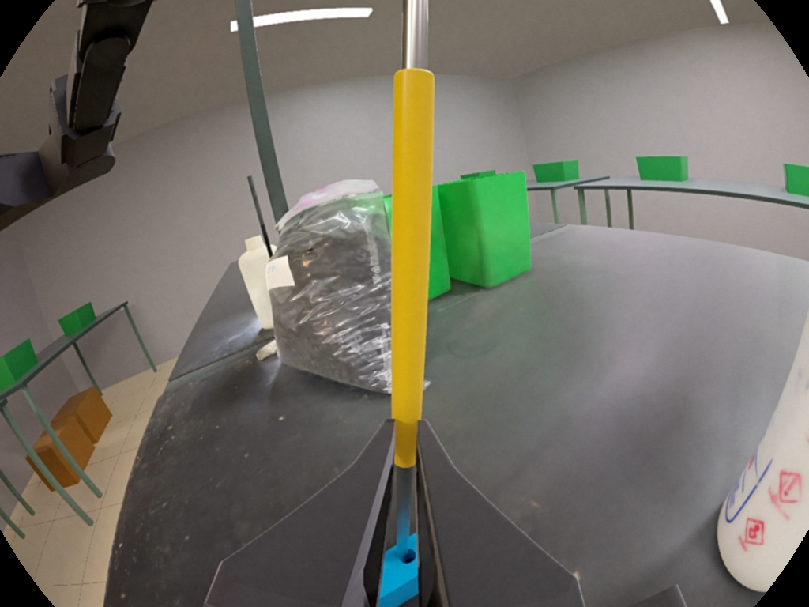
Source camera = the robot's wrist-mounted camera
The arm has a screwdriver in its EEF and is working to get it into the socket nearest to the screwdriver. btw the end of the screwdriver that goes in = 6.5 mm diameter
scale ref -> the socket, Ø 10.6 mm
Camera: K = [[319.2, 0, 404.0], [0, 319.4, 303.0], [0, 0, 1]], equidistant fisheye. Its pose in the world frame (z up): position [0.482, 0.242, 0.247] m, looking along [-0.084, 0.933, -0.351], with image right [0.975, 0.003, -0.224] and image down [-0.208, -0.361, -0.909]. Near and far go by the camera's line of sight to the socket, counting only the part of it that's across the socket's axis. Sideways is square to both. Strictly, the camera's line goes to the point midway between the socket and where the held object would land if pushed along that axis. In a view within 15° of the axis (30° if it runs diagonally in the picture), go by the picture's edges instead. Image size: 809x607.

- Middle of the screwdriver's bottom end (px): [402, 552]
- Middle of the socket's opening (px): [407, 555]
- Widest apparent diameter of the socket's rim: 18 px
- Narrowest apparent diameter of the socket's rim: 15 px
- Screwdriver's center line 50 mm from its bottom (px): [403, 513]
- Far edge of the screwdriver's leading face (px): [399, 548]
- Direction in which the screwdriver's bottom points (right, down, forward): [-0.02, 0.93, 0.38]
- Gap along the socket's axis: 0.8 mm
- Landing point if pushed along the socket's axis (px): [402, 552]
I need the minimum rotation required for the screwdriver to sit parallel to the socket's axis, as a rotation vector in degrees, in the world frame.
[-1, -14, 0]
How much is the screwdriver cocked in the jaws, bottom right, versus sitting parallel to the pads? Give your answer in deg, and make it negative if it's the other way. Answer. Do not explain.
0
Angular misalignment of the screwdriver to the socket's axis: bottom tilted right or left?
Left
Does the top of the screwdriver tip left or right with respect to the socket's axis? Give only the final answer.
Right
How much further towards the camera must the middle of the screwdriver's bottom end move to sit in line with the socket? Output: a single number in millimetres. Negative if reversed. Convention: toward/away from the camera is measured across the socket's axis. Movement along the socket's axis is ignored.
3.5
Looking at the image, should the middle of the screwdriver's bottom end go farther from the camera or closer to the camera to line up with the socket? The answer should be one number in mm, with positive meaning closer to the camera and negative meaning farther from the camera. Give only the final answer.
3.5
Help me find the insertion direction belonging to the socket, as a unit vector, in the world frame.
[0.00, 0.00, -1.00]
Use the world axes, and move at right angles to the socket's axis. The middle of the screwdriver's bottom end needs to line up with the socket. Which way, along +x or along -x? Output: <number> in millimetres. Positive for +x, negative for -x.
2.7
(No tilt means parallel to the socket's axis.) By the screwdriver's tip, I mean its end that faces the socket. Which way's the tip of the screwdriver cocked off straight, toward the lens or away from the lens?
Away
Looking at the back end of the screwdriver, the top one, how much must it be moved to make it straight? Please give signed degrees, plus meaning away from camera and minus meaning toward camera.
+7°
